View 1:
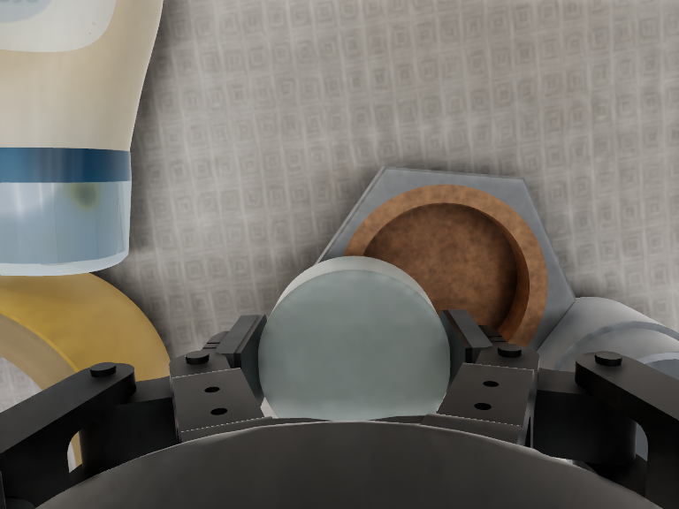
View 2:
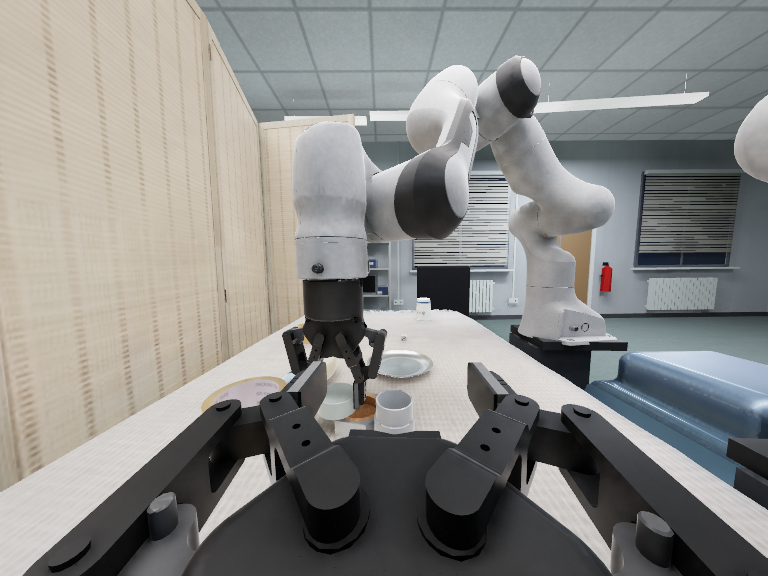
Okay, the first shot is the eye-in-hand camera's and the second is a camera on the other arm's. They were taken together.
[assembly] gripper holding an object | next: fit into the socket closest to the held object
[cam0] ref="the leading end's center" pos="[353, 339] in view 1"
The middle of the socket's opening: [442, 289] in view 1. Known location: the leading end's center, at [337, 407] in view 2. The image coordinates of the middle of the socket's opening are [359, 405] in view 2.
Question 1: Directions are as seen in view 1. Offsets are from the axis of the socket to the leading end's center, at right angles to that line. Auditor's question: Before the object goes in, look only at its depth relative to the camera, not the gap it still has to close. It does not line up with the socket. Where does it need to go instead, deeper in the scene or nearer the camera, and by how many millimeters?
Nearer the camera, 6 mm
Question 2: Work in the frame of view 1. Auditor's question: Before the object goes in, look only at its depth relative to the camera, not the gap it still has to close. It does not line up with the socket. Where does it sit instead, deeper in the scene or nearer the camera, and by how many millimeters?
Deeper in the scene, 6 mm
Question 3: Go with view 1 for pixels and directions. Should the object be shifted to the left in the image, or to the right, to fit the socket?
It should be shifted to the right.
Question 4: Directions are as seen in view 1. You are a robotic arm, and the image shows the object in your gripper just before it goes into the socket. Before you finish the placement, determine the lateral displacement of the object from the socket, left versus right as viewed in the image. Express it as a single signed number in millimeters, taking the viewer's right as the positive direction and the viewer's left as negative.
-30 mm
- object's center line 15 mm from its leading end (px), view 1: [353, 356]
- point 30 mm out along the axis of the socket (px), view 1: [459, 315]
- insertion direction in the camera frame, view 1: [0.03, -0.16, 0.99]
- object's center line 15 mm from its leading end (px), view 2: [337, 397]
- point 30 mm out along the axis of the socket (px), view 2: [359, 385]
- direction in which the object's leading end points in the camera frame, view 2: [0.01, 0.99, 0.11]
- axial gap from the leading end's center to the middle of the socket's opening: 4 mm
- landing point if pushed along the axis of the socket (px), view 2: [337, 410]
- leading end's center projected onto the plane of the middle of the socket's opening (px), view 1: [354, 335]
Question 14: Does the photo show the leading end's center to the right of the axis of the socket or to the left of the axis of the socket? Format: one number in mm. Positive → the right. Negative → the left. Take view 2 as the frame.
-30
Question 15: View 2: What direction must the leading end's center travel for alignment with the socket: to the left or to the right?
right
